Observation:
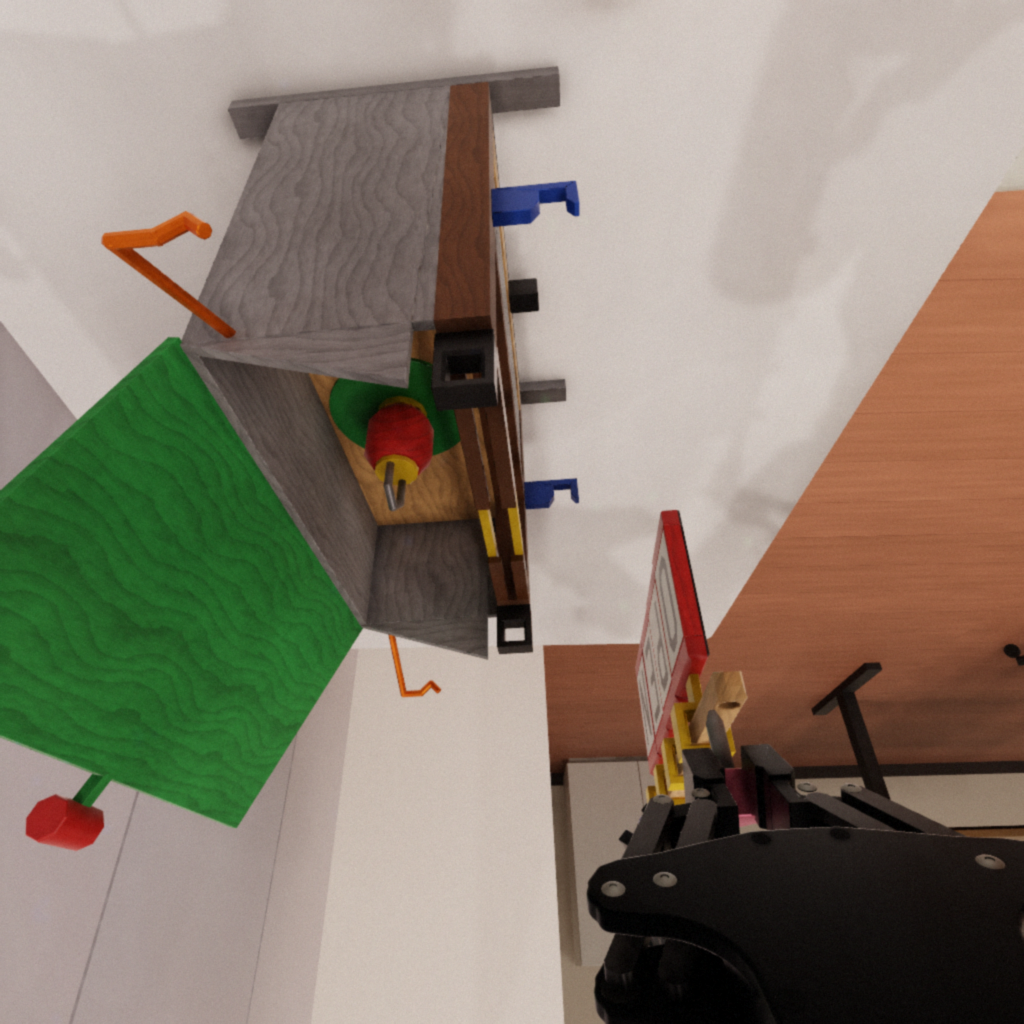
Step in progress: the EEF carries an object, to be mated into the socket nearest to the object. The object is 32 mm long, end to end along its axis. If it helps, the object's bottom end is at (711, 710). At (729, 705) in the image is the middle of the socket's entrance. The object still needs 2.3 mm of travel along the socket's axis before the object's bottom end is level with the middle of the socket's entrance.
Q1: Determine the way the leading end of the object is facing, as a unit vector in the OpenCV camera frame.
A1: [-0.04, -0.78, 0.62]
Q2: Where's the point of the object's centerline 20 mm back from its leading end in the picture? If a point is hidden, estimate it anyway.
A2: (727, 777)
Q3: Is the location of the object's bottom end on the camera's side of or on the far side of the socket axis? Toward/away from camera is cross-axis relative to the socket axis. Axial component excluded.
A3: Camera's side
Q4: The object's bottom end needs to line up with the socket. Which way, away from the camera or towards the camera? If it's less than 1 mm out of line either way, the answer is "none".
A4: Away
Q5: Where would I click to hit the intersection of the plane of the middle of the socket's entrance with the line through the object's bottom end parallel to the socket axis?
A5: (710, 703)
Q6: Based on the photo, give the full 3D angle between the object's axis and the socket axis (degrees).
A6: 3°
